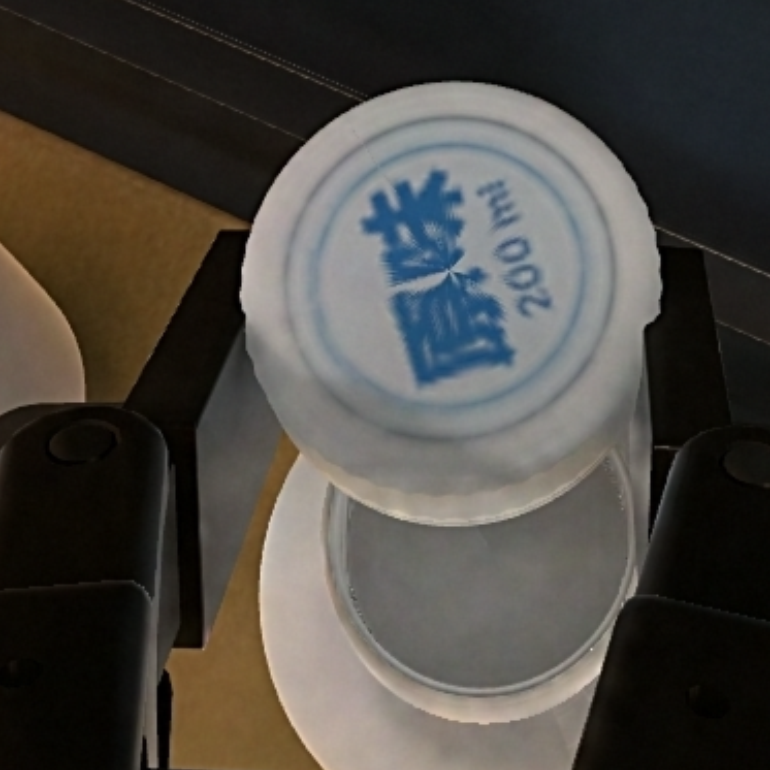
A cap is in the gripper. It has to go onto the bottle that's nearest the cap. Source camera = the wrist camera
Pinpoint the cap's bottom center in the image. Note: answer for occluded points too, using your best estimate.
(459, 319)

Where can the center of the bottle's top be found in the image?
(483, 524)

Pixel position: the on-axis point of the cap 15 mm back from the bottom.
(451, 276)

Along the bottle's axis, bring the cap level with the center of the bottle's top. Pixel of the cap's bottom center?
(463, 345)

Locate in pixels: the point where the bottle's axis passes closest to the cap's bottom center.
(480, 507)

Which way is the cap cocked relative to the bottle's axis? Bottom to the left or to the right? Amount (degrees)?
0 deg

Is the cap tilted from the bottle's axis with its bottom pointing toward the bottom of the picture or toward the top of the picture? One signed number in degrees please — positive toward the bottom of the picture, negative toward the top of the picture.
0

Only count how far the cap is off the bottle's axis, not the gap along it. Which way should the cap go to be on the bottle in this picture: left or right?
right

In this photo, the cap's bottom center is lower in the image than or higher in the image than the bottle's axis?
Higher

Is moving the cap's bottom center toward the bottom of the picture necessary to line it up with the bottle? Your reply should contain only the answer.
Yes
